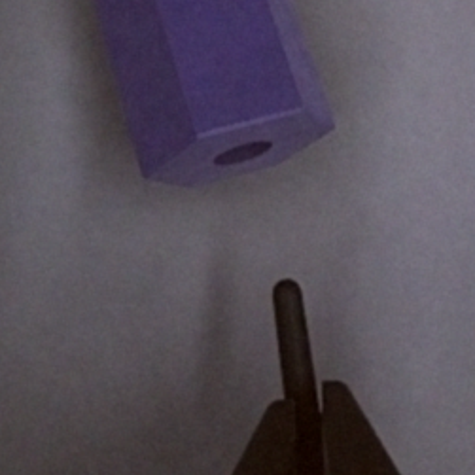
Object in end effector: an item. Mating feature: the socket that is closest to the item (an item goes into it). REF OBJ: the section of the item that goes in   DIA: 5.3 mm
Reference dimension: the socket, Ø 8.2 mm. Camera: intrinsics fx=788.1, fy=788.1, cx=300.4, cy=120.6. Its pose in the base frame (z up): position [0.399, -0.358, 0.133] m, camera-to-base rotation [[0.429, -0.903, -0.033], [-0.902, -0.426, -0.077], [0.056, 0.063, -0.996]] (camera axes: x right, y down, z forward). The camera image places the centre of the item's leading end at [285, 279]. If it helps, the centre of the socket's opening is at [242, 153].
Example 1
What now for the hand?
Swing the item's rear end 9.4 degrees right and 22.0 degrees to the near side, pivoting on its leading end. Move the item 8 mm to the near side. Then push it straight in.
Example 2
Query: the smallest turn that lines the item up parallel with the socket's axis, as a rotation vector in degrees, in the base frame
[-12, 18, 10]
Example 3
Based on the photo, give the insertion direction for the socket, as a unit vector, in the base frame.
[0.68, 0.65, -0.35]
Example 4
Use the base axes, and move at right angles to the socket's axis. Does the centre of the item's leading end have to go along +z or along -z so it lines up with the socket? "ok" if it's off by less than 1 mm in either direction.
+z
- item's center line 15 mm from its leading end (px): [299, 385]
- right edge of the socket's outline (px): [272, 144]
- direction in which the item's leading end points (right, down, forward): [-0.13, -0.99, -0.09]
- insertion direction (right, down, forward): [-0.31, -0.91, 0.27]
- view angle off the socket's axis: 75.1 degrees
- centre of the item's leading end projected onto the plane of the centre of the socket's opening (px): [249, 165]
